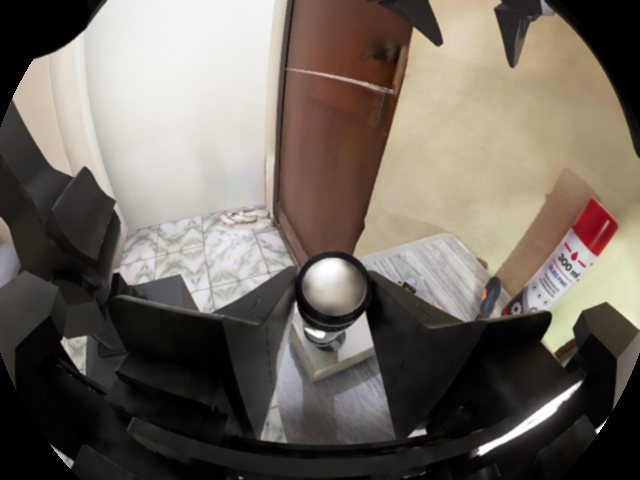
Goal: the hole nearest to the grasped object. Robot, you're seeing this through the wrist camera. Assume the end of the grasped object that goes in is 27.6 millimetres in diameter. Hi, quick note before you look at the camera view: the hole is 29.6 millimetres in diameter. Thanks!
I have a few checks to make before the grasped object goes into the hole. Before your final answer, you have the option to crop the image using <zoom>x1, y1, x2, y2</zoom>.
<zoom>230, 170, 420, 360</zoom>
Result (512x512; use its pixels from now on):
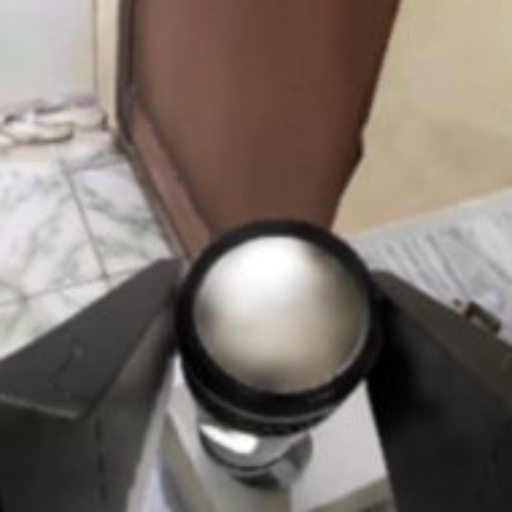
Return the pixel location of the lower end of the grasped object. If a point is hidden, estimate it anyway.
(245, 431)
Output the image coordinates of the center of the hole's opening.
(264, 444)
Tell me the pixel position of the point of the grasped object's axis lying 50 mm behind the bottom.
(256, 393)
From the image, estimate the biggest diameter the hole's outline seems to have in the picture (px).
98 px
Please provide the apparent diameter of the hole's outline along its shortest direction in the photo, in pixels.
86 px
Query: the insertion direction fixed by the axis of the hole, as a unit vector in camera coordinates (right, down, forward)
[-0.12, 0.73, 0.67]
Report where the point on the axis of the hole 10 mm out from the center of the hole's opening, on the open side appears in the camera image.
(269, 430)
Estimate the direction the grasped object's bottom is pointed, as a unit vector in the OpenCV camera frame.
[-0.05, 0.53, 0.85]
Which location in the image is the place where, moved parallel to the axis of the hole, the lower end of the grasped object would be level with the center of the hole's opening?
(243, 437)
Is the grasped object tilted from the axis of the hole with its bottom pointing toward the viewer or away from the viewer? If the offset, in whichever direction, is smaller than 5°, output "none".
away
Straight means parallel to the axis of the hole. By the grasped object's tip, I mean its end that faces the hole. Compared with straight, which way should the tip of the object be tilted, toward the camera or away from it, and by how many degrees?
Toward the camera, 16°
